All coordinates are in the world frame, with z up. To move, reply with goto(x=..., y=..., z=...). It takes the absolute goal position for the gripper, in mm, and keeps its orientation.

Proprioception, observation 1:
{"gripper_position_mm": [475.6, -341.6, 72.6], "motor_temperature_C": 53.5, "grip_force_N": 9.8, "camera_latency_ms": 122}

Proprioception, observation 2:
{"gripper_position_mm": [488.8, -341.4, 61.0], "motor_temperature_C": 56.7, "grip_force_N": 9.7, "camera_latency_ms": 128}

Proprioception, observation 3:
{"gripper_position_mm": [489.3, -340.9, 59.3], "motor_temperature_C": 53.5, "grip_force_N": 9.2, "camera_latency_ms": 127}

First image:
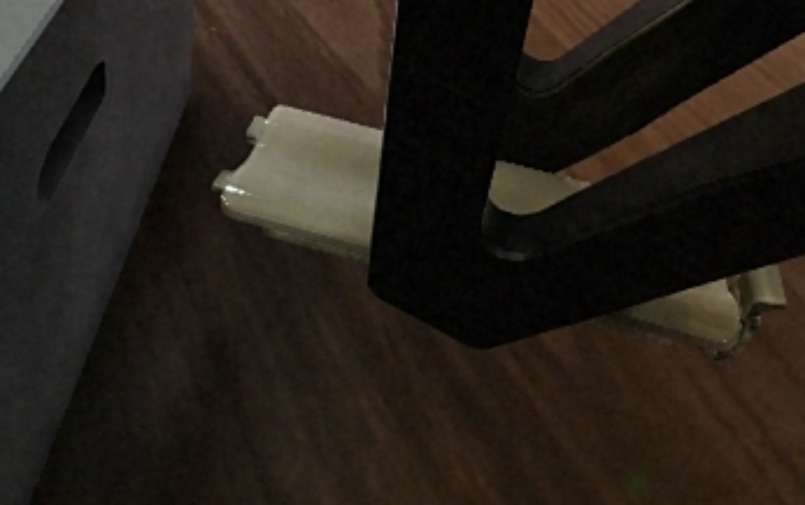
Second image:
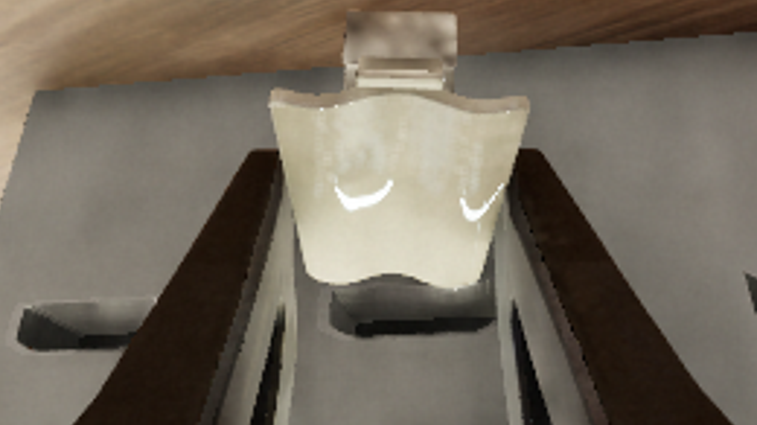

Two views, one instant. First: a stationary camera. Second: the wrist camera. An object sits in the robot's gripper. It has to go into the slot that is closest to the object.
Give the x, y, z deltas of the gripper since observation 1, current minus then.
[13.7, 0.7, -13.3]
